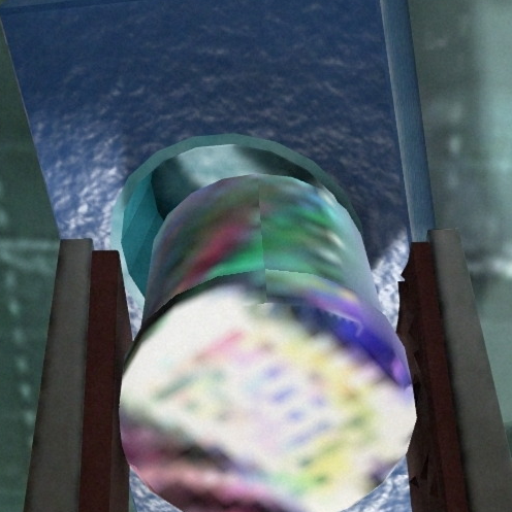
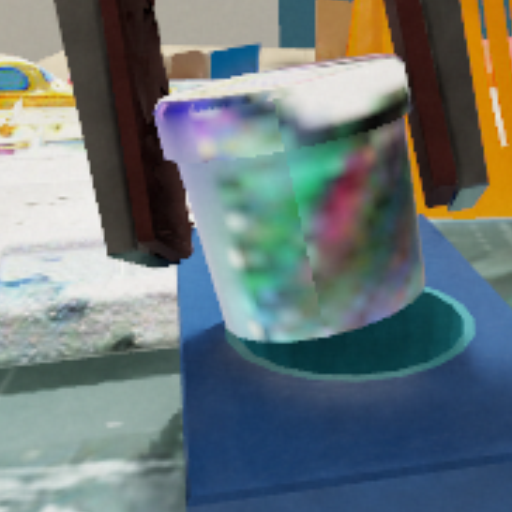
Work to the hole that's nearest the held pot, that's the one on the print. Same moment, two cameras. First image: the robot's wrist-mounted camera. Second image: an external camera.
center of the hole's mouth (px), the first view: (236, 250)
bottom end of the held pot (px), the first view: (257, 265)
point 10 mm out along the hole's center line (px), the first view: (223, 291)
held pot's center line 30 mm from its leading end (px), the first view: (267, 423)
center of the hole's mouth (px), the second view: (351, 321)
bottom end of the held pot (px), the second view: (326, 298)
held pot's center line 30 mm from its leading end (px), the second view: (280, 84)
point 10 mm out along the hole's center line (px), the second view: (351, 254)
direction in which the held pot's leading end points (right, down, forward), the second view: [0.17, 0.96, 0.24]
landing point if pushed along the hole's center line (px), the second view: (326, 323)
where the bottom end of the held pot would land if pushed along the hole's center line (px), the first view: (262, 250)
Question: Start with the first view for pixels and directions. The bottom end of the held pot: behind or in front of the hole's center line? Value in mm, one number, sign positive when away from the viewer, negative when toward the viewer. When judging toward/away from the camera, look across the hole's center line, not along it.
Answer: -1
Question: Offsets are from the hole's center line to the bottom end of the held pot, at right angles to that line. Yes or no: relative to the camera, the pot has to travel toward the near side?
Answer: No
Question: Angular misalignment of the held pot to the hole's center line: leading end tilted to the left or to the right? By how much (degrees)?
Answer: left, 12°
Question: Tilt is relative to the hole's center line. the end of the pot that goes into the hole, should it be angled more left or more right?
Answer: right
